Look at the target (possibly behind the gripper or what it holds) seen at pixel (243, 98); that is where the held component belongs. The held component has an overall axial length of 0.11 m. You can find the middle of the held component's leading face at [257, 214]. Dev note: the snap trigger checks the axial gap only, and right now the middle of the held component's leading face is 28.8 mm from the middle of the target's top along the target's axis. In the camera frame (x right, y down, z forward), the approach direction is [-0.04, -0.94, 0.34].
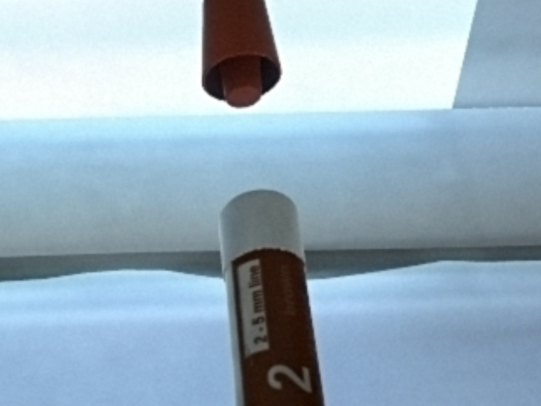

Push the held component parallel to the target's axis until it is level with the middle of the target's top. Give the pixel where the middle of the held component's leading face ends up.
[245, 106]

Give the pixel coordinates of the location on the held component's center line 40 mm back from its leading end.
[276, 366]

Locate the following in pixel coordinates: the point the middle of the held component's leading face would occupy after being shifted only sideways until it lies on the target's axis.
[256, 207]

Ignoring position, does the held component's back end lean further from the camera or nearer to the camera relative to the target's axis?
Nearer

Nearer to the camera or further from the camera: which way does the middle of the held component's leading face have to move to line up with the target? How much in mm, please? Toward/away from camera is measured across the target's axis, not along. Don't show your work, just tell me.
Nearer, 3.6 mm

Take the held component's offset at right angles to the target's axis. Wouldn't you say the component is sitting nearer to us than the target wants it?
No

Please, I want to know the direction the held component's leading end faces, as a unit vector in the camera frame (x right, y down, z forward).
[0.01, -0.83, 0.55]
